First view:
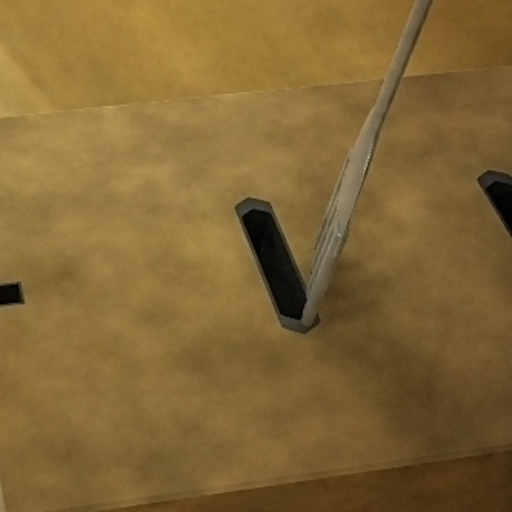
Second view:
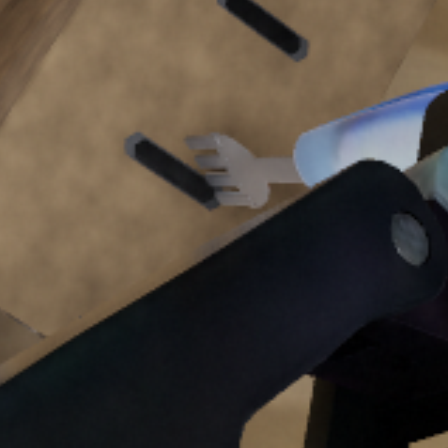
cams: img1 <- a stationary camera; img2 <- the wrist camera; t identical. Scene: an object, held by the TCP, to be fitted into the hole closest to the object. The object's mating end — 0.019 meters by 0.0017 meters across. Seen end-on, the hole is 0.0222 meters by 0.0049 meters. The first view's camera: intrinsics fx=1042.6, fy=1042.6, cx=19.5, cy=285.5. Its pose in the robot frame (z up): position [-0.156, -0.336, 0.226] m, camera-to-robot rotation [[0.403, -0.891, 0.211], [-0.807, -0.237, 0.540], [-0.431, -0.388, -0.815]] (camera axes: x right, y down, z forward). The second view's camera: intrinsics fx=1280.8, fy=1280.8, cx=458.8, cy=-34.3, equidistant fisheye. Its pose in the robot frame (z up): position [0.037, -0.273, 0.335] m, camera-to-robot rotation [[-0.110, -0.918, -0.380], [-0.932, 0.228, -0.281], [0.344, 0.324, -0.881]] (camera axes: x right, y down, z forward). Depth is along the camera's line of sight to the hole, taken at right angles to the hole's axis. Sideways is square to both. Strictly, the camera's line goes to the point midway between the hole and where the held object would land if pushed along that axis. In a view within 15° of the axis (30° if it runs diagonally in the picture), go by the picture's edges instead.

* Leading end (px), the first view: (313, 281)
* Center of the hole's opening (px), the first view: (275, 262)
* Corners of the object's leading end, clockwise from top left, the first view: (315, 237), (325, 240), (310, 328), (299, 325)
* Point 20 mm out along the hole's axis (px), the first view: (306, 168)
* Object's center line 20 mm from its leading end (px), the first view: (350, 188)
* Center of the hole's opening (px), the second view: (174, 171)
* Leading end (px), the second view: (203, 170)
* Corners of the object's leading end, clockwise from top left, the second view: (182, 138), (187, 135), (225, 201), (219, 205)
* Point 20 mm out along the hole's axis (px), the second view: (205, 171)
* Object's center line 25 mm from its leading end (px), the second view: (247, 169)
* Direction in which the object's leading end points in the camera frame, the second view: [-0.54, 0.15, 0.83]
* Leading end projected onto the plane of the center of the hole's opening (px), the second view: (202, 170)
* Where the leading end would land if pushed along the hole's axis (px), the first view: (311, 286)
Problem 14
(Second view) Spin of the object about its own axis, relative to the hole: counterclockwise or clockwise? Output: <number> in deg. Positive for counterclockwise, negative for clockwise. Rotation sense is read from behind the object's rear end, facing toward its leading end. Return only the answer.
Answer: -27
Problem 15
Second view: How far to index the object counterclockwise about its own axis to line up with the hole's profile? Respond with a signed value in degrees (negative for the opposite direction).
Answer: 27
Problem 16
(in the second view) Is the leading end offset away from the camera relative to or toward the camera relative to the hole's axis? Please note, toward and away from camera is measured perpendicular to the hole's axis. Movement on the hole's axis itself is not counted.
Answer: Away
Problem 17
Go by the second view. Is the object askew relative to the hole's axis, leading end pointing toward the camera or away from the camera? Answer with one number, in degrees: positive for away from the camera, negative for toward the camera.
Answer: -1
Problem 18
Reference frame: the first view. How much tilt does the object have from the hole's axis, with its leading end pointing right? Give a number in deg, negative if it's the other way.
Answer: -1
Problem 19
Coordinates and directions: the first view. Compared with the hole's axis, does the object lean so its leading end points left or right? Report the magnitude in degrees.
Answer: 1 degree left
